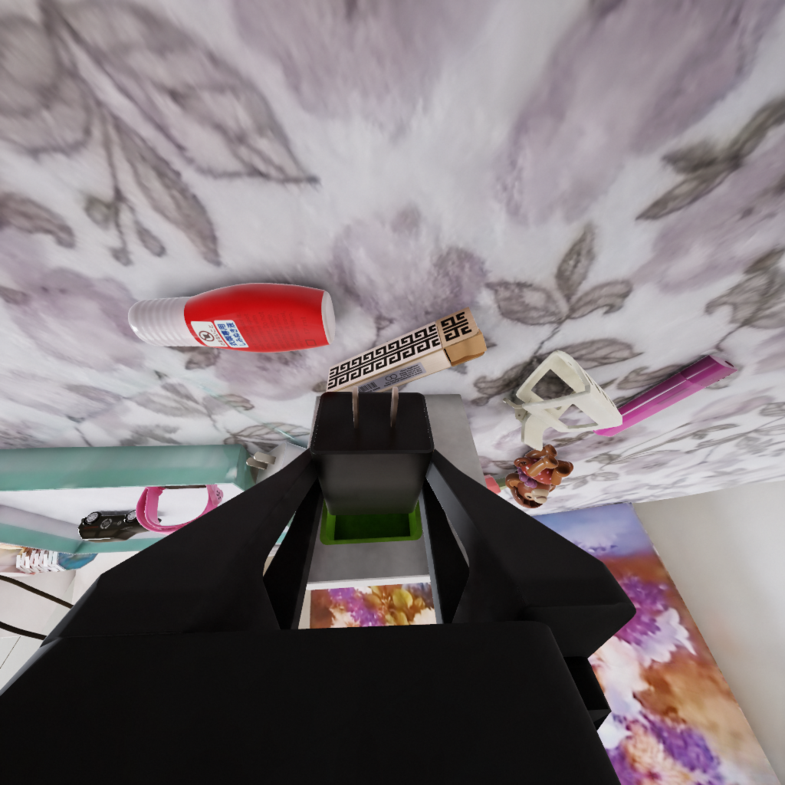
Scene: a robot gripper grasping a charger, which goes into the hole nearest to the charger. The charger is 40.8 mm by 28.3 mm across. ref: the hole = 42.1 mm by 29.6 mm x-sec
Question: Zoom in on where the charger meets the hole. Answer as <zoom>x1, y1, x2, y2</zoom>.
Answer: <zoom>260, 350, 530, 620</zoom>
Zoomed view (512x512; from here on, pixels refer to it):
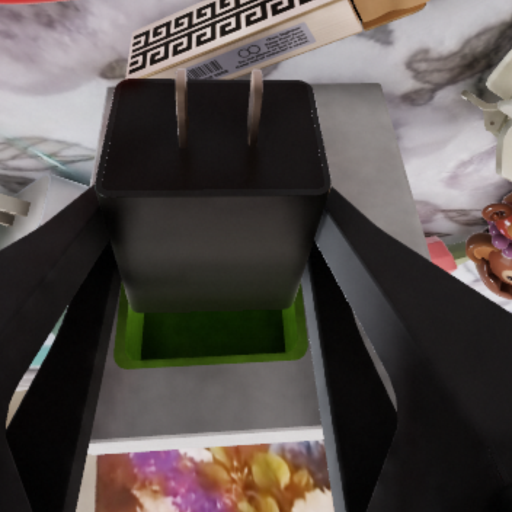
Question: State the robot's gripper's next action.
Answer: Tilt the charger's tail end 6.0° toward the viewer, pivoting on its leading end. Shift the charger 0.0008 m to the left and 0.0078 m toward the viewer. Then slide it straight in.
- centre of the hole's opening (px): (212, 291)
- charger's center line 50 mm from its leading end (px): (215, 136)
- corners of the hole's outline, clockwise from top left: (135, 238), (286, 233), (299, 352), (123, 361)
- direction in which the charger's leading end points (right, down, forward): [-0.06, 0.71, 0.70]
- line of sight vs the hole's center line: 15.8°
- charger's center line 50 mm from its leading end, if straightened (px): (209, 160)
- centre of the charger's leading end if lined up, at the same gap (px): (211, 287)
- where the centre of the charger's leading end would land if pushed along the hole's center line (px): (213, 261)
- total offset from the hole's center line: 0.0078 m
